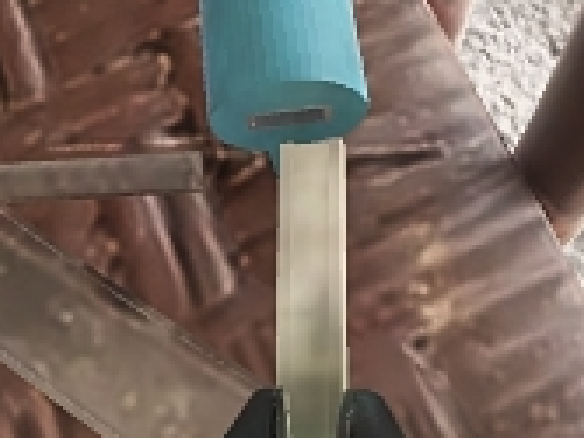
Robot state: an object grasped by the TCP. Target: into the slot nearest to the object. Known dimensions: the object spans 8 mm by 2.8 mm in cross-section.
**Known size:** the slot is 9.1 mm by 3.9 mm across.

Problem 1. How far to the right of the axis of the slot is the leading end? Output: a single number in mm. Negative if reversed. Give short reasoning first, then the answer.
Leading end at (312, 144), slot at (289, 118)
Gap along the axis ≈ 3.1 mm
Pushed straight in, it lands at (309, 123)
Its miss has a component of 19.3 px to the right
Scale that way ≈ 7.62 px/mm
Offset = 19.3 / 7.62 = 2.5 mm
Final answer: 2.5
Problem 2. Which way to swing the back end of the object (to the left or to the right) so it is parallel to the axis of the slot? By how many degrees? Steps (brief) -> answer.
Leading end at (312, 144)
30 mm back along its center line: (311, 374)
If it were straight, that would be at (344, 372)
The difference has a component of 32.5 px to the left
At about 8.37 px/mm, that's 32.5 / 8.37 = 3.9 mm
Its back end leans asin(3.9 / 30) = 7° that way, so its leading end points to the right
Final answer: 7° right
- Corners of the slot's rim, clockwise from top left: (253, 115), (323, 107), (324, 120), (255, 128)
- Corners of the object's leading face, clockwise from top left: (280, 143), (339, 137), (344, 146), (286, 151)
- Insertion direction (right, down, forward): [-0.13, -0.89, 0.45]
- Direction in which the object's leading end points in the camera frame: [0.00, -0.90, 0.45]
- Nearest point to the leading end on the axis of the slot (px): (291, 139)
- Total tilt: 7°
